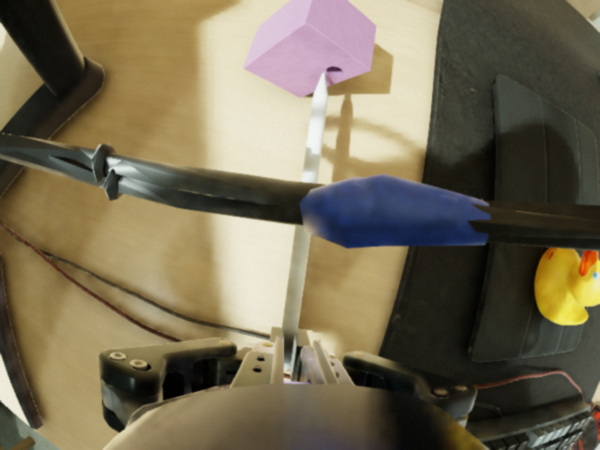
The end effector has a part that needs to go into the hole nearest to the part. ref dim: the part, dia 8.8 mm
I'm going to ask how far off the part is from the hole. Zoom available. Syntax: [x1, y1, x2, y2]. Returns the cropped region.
[280, 20, 380, 120]
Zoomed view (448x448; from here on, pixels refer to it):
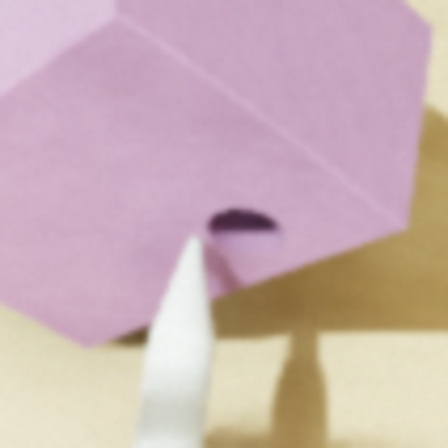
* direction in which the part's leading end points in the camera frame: [0.13, -0.99, 0.03]
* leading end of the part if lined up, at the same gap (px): (245, 241)
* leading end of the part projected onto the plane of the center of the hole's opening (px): (197, 229)
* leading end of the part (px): (195, 238)
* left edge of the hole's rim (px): (208, 223)

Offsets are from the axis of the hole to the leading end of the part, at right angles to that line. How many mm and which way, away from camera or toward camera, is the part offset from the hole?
2 mm away from the camera.

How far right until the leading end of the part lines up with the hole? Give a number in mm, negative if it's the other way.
7

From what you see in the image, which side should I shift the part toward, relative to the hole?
The right
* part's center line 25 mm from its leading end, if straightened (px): (160, 390)
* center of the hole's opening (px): (246, 232)

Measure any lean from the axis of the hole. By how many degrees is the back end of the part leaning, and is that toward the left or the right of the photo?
4°, toward the right.

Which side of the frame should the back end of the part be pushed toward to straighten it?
Left
